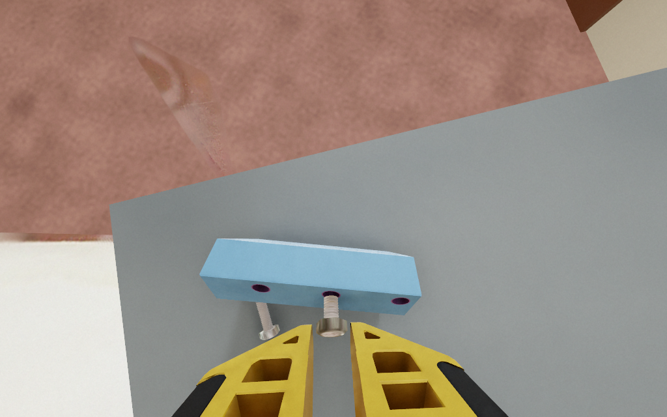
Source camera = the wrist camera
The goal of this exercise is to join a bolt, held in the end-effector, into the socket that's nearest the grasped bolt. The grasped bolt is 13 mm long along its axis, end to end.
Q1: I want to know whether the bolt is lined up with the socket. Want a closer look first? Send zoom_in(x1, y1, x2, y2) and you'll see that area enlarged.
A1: zoom_in(290, 260, 390, 360)
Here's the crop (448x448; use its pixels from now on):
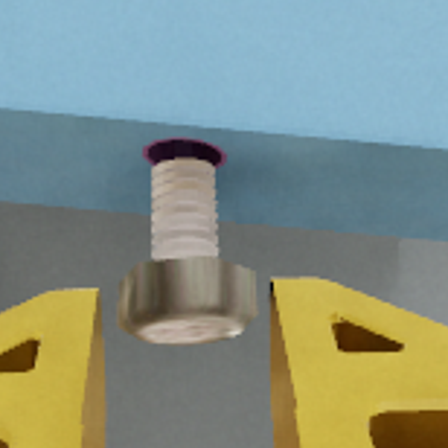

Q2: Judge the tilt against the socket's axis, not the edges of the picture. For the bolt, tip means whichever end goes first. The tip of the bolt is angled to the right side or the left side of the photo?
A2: It is angled to the left side.

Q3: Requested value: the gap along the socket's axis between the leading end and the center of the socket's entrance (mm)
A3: 0.4

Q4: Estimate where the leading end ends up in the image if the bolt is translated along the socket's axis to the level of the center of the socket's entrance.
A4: (183, 166)

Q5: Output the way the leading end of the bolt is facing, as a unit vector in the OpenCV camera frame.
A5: [-0.03, -0.73, 0.68]

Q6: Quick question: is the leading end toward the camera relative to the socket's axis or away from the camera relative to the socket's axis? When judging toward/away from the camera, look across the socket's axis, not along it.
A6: away

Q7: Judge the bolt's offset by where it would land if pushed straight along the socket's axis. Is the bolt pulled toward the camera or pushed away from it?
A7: pushed

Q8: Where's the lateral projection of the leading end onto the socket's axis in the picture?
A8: (184, 160)

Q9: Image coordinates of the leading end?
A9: (183, 171)

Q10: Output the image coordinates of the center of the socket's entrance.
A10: (184, 155)

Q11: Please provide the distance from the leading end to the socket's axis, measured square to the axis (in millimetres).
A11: 2.5
